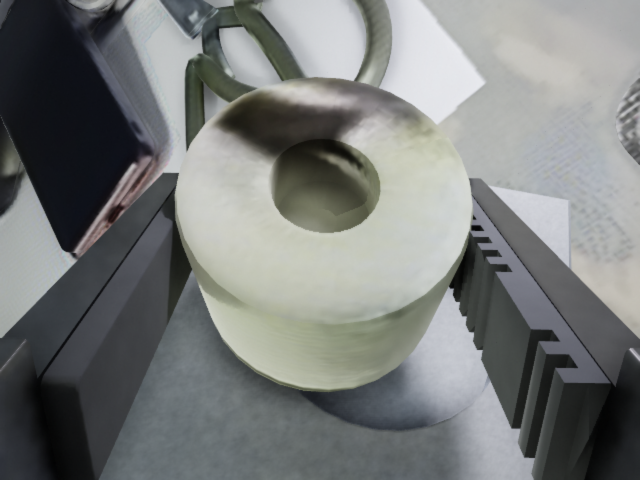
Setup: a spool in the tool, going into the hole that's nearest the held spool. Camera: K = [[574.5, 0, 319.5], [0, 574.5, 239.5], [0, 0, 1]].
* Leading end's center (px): (321, 279)
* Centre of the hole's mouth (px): (383, 307)
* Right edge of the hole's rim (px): (507, 323)
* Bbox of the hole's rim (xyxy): [263, 212, 505, 429]
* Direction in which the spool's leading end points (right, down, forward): [-0.02, 0.50, 0.86]
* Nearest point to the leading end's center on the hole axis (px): (387, 291)
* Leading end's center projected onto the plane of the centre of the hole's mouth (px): (321, 296)
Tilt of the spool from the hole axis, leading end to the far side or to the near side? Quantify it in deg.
Far side, 5 degrees
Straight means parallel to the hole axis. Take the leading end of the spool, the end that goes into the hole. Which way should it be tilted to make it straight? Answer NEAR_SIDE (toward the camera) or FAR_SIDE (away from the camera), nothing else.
NEAR_SIDE
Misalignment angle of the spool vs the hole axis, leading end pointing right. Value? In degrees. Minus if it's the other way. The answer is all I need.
-1
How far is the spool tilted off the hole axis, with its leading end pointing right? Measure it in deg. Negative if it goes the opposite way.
-1
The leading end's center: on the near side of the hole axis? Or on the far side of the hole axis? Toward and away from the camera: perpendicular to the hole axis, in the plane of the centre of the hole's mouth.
Far side
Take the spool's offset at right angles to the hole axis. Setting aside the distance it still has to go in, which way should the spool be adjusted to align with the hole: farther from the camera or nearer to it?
Nearer
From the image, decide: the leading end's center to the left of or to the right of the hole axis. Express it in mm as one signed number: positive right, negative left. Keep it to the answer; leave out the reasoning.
-12.2
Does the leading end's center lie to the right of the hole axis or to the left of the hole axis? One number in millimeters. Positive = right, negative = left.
-12.2
